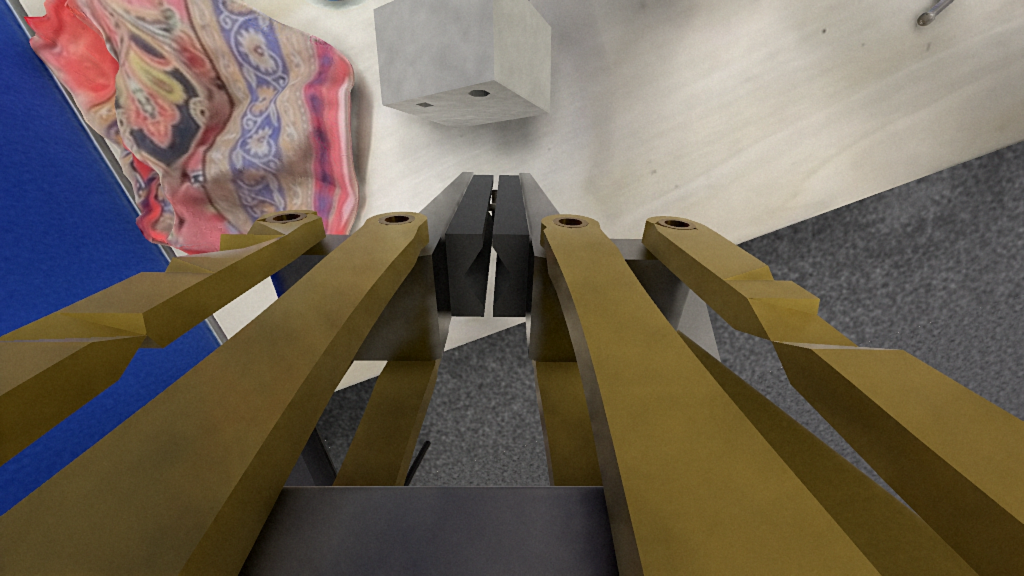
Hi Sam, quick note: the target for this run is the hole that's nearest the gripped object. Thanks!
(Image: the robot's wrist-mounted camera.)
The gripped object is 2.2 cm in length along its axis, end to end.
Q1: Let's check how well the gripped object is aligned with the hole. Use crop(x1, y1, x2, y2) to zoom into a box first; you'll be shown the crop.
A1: crop(410, 40, 610, 240)
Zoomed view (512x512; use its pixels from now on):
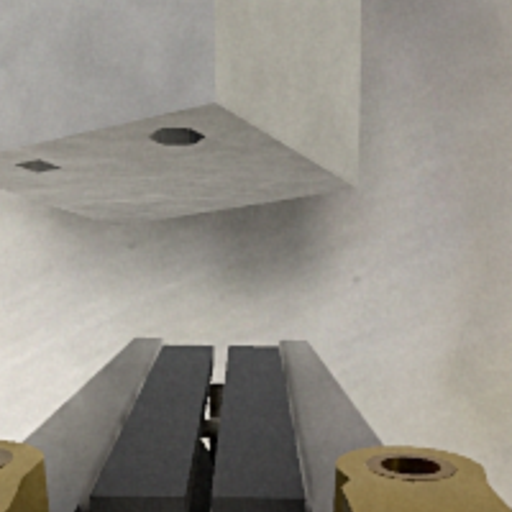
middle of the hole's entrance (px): (176, 137)
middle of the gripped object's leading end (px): (219, 383)
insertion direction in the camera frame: [-0.01, -0.97, -0.23]
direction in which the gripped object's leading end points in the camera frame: [0.00, -0.98, -0.19]
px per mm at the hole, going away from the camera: 2.3
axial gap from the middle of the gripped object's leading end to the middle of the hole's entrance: 35 mm
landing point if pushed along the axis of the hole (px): (213, 132)
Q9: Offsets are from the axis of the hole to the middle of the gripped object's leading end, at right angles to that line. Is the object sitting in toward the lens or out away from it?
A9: in
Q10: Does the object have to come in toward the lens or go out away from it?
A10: out
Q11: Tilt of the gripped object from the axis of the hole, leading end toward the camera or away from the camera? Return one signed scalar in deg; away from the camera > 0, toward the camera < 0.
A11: 2
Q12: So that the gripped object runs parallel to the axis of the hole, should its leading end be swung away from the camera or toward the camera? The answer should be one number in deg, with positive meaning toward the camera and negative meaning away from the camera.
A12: 2
